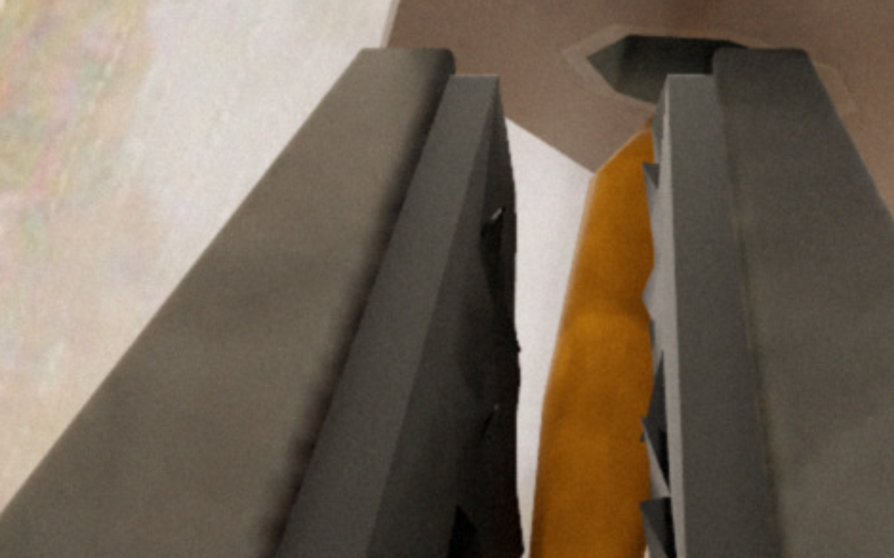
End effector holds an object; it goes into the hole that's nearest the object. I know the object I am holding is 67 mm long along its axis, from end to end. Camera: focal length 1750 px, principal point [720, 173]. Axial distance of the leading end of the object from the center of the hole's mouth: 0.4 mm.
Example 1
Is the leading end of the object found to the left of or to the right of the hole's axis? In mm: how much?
2 mm left
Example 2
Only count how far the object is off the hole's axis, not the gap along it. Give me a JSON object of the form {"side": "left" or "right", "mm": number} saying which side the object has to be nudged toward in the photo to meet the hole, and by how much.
{"side": "right", "mm": 2}
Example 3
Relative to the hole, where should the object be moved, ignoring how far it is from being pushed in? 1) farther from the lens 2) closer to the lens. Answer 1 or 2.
2
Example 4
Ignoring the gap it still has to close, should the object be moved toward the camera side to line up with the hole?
Yes
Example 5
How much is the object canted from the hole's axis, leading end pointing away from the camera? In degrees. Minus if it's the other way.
10
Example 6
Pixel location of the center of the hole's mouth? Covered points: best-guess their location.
[709, 81]
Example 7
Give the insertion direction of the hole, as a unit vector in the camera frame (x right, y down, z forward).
[0.16, -0.95, 0.28]
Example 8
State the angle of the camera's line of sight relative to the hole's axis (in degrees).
71
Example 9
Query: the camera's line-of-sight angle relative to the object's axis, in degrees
62
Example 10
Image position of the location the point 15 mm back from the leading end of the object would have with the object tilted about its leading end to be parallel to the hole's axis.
[615, 387]
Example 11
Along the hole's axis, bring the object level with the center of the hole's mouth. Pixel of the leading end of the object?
[666, 96]
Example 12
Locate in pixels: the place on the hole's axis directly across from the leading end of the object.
[708, 89]
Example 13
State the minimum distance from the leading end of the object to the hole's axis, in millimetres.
4
